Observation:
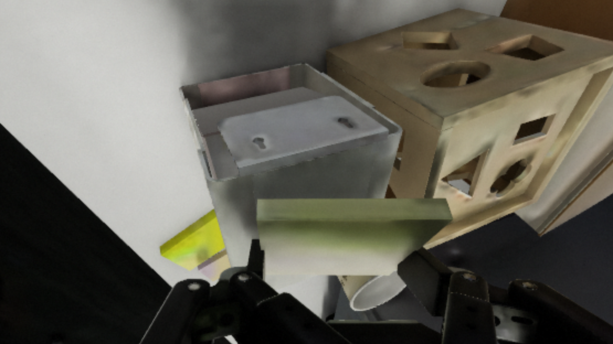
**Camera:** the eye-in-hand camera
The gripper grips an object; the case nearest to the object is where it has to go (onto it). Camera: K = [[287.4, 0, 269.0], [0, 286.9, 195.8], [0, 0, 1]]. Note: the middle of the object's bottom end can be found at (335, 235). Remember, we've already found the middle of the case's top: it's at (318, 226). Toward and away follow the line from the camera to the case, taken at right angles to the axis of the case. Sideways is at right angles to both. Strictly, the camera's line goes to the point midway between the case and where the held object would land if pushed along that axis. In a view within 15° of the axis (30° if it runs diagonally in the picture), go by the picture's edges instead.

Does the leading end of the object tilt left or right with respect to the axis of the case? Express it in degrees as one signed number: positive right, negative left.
25.5

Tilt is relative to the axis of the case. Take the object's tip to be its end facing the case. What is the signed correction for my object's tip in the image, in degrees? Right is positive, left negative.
-25.5°

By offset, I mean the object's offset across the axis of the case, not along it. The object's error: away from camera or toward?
Toward the camera.

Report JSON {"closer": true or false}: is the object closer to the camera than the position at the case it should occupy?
{"closer": true}

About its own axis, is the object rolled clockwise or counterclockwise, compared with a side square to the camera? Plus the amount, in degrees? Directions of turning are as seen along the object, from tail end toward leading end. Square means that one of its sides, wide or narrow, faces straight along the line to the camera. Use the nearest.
Clockwise, 11.8°

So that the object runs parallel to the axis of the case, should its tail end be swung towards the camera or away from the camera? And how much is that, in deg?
Towards, 6.5°

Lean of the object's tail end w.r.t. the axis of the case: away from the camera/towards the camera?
Away
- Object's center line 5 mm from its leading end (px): (336, 244)
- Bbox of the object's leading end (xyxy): [256, 197, 446, 259]
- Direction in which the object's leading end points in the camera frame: [0.01, -0.85, 0.52]
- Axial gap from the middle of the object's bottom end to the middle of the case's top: 26.0 mm
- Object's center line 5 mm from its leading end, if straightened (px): (339, 242)
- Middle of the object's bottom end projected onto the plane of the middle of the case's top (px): (313, 204)
